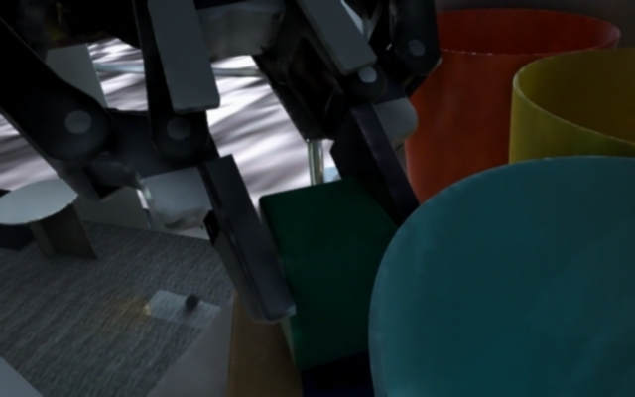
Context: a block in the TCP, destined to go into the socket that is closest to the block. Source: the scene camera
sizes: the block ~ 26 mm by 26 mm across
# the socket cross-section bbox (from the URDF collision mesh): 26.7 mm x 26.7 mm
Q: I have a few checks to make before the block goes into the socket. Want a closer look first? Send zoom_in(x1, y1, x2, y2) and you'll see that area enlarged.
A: zoom_in(160, 77, 480, 397)
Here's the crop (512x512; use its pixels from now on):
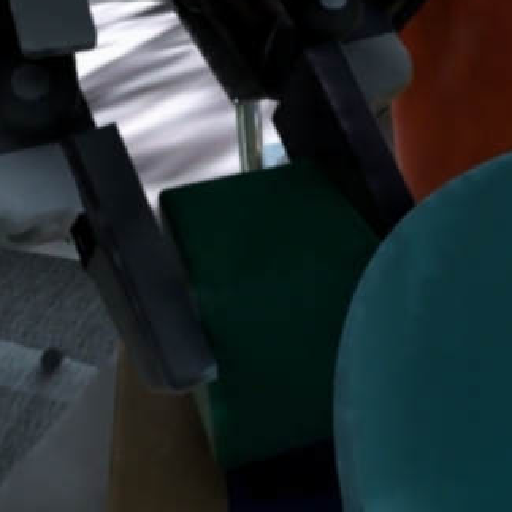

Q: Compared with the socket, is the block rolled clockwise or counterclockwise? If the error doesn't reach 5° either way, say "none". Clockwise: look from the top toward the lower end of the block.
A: Counterclockwise

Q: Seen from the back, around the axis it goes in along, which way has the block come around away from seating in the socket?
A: Counterclockwise

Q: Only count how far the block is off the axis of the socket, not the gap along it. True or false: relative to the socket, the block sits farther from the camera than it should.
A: True

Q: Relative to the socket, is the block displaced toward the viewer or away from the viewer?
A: Away from the viewer

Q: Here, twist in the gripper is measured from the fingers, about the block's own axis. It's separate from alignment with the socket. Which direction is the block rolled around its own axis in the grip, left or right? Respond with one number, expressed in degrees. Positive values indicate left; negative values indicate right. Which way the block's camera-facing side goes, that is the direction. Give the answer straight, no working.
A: 10

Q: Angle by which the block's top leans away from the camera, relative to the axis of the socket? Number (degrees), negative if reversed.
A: 0
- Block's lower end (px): [271, 388]
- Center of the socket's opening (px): [321, 419]
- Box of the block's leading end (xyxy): [180, 319, 375, 475]
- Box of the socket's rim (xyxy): [235, 351, 425, 502]
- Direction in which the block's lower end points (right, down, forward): [0.05, 0.84, 0.54]
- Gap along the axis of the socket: 2.3 mm
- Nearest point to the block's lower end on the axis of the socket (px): [321, 409]
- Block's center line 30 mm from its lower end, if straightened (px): [262, 247]
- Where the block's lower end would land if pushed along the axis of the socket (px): [272, 398]
